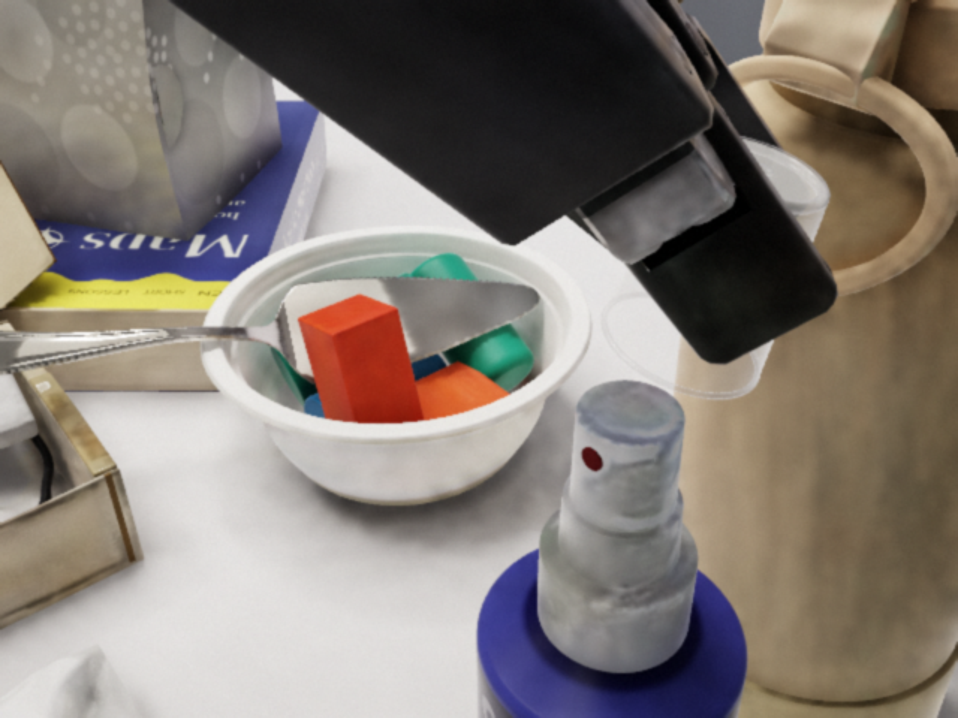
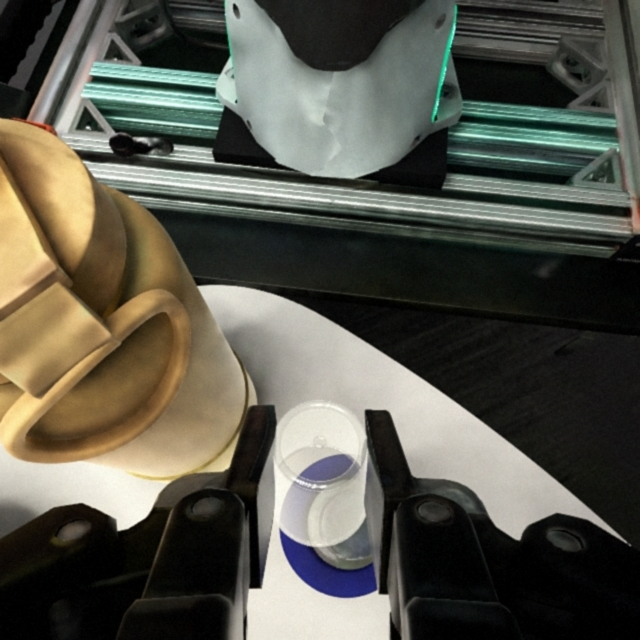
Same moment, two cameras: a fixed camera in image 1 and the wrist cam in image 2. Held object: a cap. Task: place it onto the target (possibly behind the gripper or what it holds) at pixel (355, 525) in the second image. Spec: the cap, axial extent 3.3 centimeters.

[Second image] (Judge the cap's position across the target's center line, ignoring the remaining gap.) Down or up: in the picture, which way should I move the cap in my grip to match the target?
down

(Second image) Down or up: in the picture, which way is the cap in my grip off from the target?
up

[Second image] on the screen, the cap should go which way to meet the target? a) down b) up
a

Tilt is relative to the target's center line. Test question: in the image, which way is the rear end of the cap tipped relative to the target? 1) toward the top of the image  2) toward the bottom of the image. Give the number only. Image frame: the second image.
1

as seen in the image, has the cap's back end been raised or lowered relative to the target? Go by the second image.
it's been raised.

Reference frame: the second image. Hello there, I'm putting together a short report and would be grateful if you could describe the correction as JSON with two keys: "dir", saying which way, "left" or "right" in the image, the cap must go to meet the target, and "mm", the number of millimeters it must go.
{"dir": "right", "mm": 10}

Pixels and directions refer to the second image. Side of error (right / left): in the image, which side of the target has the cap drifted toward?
Left

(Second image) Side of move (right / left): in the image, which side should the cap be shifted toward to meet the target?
Right
